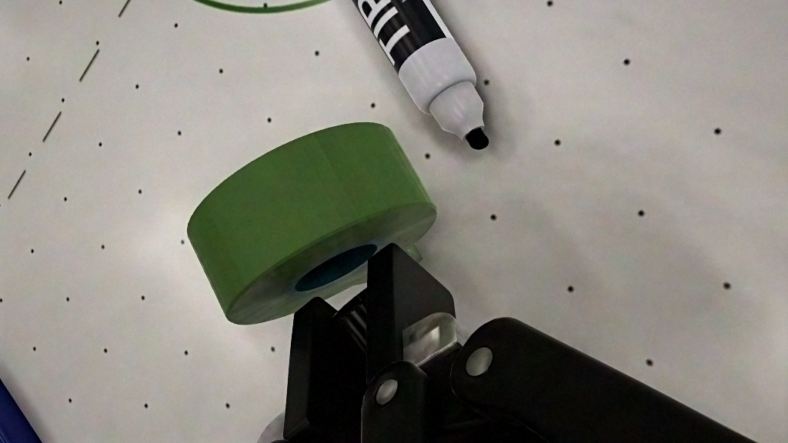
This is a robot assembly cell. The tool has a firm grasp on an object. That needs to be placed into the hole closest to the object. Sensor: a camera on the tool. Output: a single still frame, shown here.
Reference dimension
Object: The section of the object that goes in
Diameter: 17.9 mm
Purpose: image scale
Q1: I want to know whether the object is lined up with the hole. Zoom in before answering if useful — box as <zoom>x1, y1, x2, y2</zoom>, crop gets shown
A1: <zoom>240, 190, 400, 350</zoom>
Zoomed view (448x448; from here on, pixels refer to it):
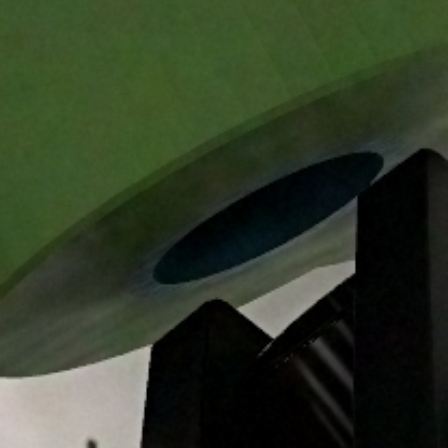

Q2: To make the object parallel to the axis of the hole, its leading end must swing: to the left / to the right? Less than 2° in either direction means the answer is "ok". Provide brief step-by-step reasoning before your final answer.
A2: Leading end at (321, 312)
10 mm back along its center line: (401, 412)
If it were straight, that would be at (381, 427)
The difference has a component of 24.8 px to the right
At about 13.07 px/mm, that's 24.8 / 13.07 = 1.9 mm
Its back end leans asin(1.9 / 10) = 11° that way, so its leading end points to the left
So: right

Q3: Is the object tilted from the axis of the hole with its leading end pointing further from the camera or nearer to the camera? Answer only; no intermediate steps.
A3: nearer

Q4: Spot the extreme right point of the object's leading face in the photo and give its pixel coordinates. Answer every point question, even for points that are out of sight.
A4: (401, 247)

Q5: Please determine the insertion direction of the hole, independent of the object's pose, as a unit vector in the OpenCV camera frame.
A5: [-0.47, -0.84, 0.25]

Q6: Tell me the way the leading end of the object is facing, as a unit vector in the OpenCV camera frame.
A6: [-0.62, -0.78, -0.07]

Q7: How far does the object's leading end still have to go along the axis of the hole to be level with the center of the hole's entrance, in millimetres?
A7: 8.4 mm

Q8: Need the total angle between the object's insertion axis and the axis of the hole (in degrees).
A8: 21°
